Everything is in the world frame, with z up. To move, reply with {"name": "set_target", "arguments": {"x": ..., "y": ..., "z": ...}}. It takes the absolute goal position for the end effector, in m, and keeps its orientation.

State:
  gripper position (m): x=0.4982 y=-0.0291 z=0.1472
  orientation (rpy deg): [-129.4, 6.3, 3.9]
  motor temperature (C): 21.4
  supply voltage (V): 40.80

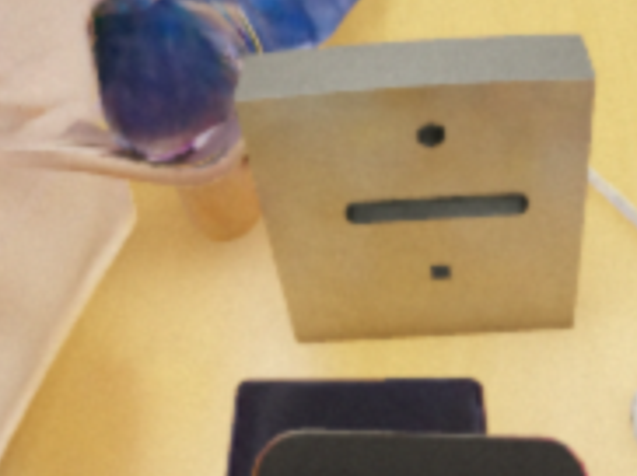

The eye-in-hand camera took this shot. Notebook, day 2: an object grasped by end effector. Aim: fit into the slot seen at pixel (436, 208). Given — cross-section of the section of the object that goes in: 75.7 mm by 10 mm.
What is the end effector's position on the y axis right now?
-0.0291 m
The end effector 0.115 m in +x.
{"name": "set_target", "arguments": {"x": 0.6132, "y": -0.0291, "z": 0.1472}}
